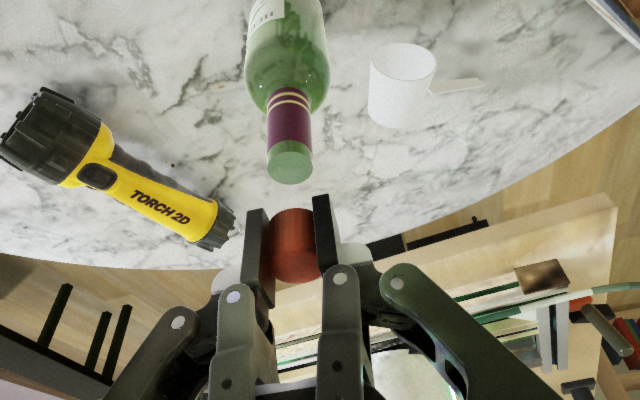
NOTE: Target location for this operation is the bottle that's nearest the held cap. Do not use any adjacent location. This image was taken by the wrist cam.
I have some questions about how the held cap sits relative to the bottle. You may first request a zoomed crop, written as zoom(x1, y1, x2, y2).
zoom(220, 100, 420, 300)
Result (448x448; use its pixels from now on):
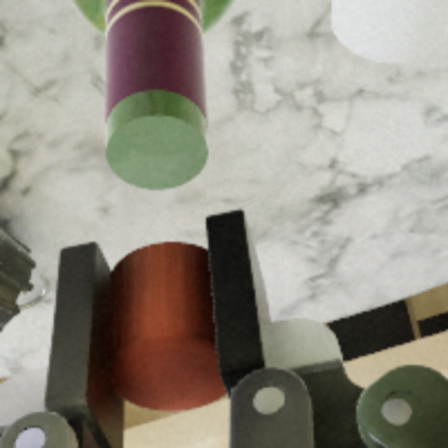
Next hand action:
Tilt the held cap's tail end 3.3° to the far side, pivoting on its leading end. Shift the held cap 1.9 mm left and 12.2 mm to the near side. Then guide it straight on.
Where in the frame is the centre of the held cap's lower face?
(170, 283)
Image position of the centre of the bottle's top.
(157, 154)
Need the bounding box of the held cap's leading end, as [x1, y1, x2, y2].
[108, 240, 232, 322]
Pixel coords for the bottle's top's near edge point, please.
(155, 115)
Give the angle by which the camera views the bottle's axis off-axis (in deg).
43.3°
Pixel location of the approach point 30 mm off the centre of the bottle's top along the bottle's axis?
(160, 270)
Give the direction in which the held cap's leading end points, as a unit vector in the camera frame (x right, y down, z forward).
[-0.07, -0.70, 0.71]
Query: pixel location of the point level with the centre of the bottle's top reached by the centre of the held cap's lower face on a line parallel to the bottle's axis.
(167, 196)
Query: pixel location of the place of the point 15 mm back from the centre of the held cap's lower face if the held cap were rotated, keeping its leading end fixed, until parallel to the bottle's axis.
(172, 348)
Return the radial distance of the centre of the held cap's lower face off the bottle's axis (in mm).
12.4 mm
